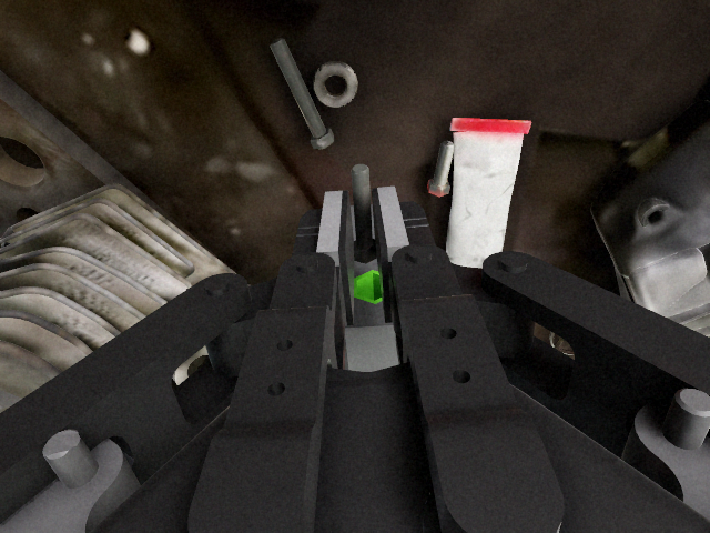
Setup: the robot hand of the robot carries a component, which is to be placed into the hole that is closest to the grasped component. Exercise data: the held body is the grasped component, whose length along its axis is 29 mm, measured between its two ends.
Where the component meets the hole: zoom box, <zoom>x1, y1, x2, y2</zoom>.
<zoom>270, 150, 480, 360</zoom>
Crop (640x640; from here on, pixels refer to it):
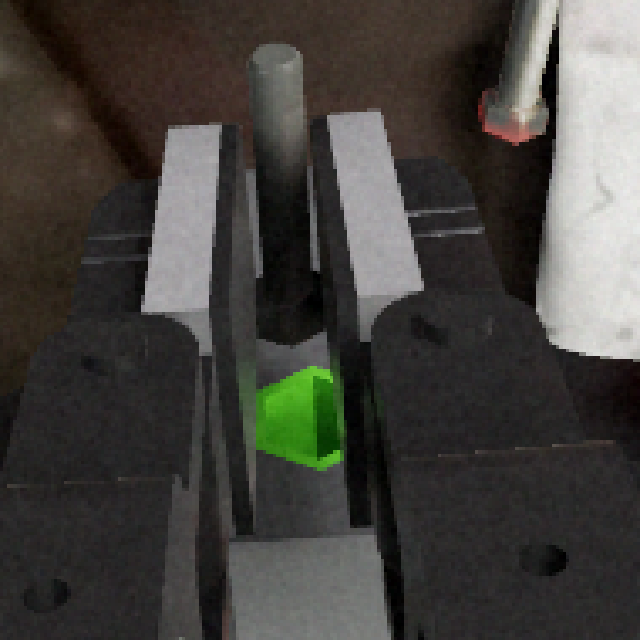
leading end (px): x=290, y=323
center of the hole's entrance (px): x=316, y=416
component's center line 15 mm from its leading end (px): x=280, y=197
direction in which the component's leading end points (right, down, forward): [0.07, 0.79, 0.61]
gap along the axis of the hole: 17.8 mm
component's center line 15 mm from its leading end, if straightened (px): x=284, y=206
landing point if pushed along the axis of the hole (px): x=296, y=442

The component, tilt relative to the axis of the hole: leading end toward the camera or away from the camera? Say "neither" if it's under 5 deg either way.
toward

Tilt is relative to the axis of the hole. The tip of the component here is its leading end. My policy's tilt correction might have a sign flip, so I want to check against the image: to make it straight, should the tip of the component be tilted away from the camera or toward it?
The tip should be tilted away from the camera.

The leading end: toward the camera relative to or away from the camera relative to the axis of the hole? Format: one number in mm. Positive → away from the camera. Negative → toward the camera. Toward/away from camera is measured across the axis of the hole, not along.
-4.0

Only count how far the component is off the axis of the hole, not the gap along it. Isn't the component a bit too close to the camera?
Yes

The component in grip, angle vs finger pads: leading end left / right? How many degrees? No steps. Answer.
0 deg
